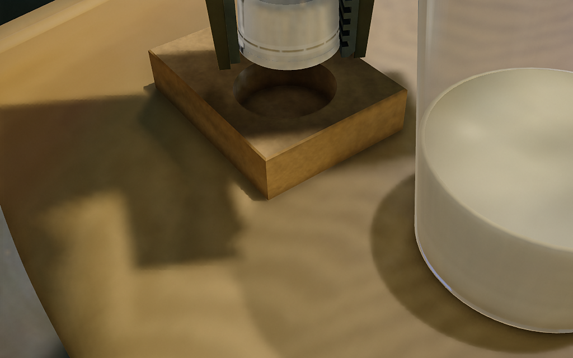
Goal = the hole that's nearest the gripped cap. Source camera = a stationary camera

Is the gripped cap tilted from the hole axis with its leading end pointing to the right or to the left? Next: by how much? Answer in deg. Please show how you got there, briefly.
Leading end at (289, 42)
10 mm back along its center line: (288, 13)
If it were straight, that would be at (288, 13)
The difference has a component of 0.1 px to the right
At about 3.35 px/mm, that's 0.1 / 3.35 = 0.0 mm
Its tail end leans asin(0.0 / 10) = 0° that way
=> 0°
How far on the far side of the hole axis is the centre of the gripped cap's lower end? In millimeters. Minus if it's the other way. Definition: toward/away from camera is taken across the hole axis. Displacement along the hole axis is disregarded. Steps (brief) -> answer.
Leading end at (289, 42), hole at (284, 85)
Gap along the axis ≈ 11.9 mm
Pushed straight in, it lands at (290, 74)
Its miss has a component of 10.9 px further from the camera
Scale that way ≈ 1.83 px/mm
Offset = 10.9 / 1.83 = 6.0 mm
=> 6.0
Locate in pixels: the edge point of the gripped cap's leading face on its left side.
(237, 44)
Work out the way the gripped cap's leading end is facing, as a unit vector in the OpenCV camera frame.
[0.02, 0.72, 0.69]
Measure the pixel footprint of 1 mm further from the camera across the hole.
1.9
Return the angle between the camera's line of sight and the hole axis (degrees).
54
